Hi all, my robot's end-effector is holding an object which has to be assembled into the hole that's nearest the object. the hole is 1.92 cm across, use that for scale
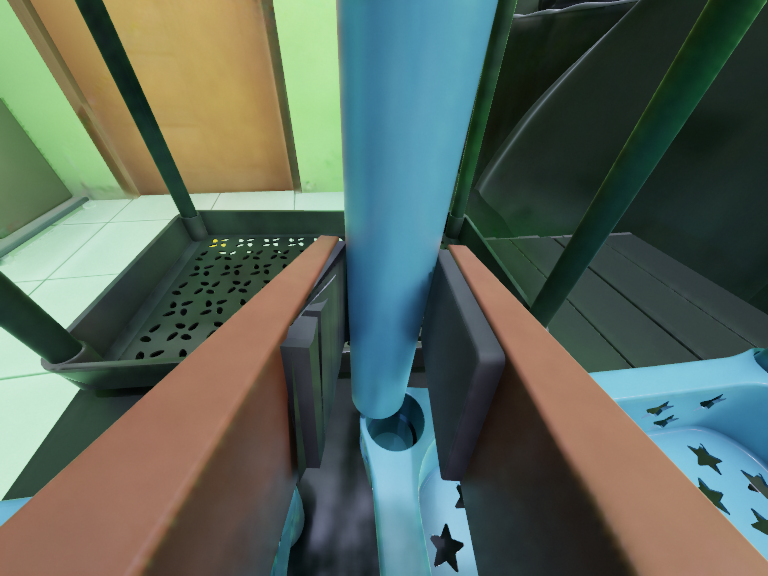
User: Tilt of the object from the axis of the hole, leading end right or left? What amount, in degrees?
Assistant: 0°
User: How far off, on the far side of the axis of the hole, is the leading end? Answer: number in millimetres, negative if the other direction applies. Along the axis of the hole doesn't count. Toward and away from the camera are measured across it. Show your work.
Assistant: Leading end at [377, 394], hole at [395, 418]
Gap along the axis ≈ 3.3 mm
Pushed straight in, it lands at [377, 399]
Its miss has a component of 15.6 px to the far side
Scale that way ≈ 2.95 px/mm
Offset = 15.6 / 2.95 = 5.3 mm
=> 5.3
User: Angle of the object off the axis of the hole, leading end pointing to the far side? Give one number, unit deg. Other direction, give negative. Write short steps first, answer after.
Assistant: Leading end at [377, 394]
50 mm back along its center line: [389, 272]
If it were straight, that would be at [386, 283]
The difference has a component of 11.8 px to the far side
At about 2.9 px/mm, that's 11.8 / 2.9 = 4.1 mm
Its back end leans asin(4.1 / 50) = 5° that way, so its leading end points to the near side
=> -5
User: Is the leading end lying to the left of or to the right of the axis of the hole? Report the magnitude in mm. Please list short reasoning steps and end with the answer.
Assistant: Leading end at [377, 394], hole at [395, 418]
Gap along the axis ≈ 3.3 mm
Pushed straight in, it lands at [377, 399]
Its miss has a component of 19.8 px left
Scale that way ≈ 2.96 px/mm
Offset = 19.8 / 2.96 = 6.7 mm
=> 6.7 mm left
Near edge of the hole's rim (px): [391, 450]
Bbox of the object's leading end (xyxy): [351, 372, 403, 420]
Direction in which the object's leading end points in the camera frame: [-0.07, 0.79, 0.60]
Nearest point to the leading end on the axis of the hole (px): [395, 413]
